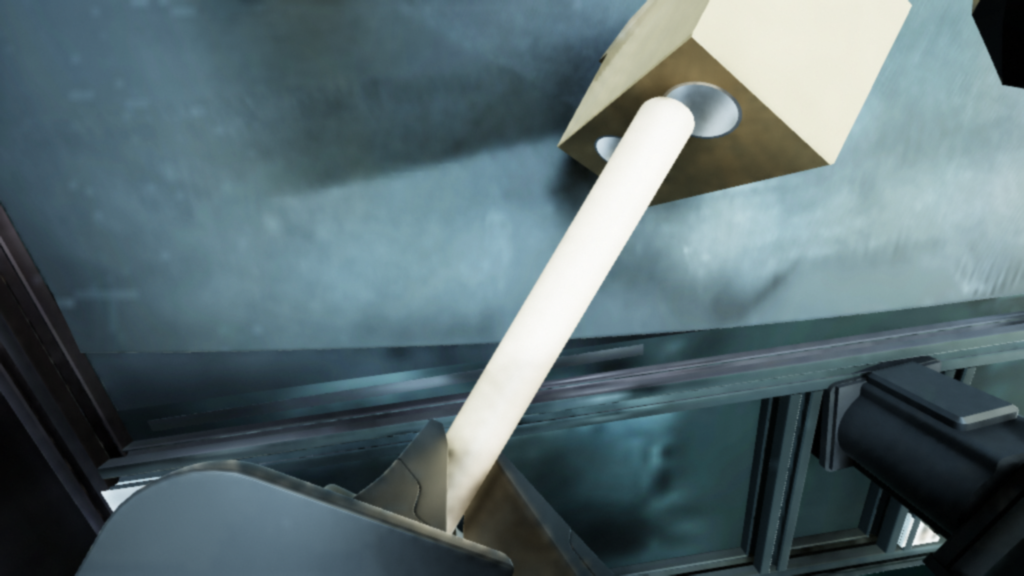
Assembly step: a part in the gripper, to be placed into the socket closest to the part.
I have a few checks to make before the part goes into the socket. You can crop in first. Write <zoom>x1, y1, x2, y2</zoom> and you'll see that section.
<zoom>530, 40, 800, 310</zoom>
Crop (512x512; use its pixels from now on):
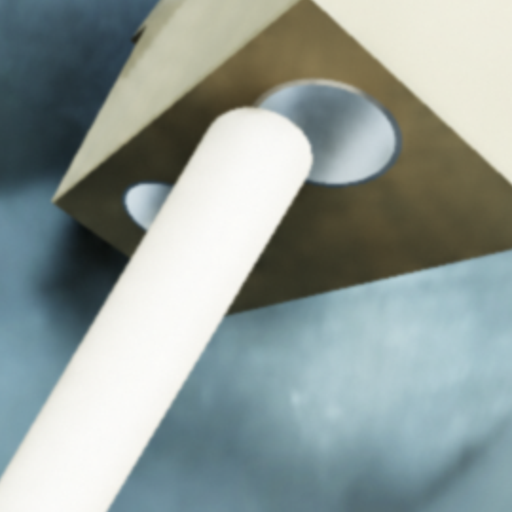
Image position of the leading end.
[265, 137]
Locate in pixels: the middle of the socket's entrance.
[320, 137]
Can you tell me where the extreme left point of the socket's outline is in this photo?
[254, 114]
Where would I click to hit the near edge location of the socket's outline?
[348, 89]
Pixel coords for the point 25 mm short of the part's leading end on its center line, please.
[173, 297]
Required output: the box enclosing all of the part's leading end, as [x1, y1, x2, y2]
[216, 99, 317, 171]
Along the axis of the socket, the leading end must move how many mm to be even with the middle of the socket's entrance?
1 mm
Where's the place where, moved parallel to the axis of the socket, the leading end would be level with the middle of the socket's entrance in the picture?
[270, 128]
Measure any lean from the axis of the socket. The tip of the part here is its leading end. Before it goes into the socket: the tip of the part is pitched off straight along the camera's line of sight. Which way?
Toward the lens
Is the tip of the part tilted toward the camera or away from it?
toward
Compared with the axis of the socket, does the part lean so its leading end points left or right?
Right
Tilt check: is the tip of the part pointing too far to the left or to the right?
right
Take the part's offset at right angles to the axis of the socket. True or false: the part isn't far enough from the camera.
False
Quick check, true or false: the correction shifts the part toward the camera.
True
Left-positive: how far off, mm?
6 mm
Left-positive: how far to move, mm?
-6 mm
